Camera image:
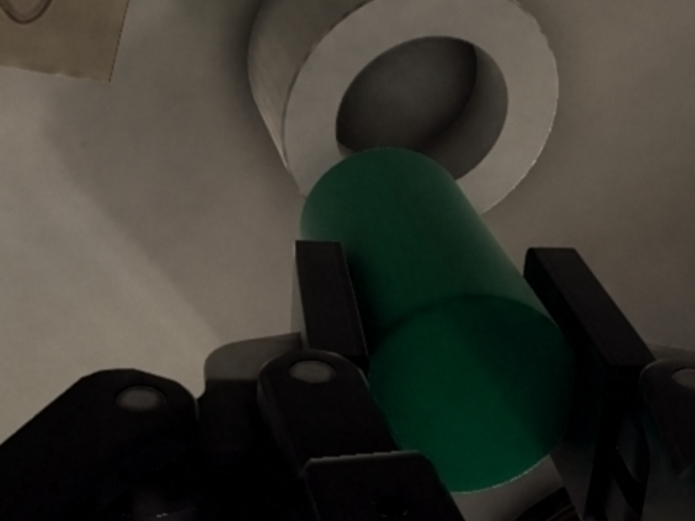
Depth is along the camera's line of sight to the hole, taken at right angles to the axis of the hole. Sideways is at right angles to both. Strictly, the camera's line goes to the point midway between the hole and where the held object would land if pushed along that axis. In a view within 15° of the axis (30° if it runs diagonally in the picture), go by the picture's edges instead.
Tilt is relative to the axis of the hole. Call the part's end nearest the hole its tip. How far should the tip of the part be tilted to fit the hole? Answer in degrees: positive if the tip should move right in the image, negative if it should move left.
-2°
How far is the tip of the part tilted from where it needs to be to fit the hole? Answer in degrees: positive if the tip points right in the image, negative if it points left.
+2°
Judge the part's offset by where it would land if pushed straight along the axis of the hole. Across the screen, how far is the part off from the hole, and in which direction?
16.2 mm to the left
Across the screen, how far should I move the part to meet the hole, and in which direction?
16.2 mm to the right
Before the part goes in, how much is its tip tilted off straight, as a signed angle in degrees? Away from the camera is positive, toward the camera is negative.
+13°
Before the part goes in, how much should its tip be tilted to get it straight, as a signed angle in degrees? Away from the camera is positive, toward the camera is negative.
-13°
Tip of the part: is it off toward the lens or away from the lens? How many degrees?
Away from the lens, 13°
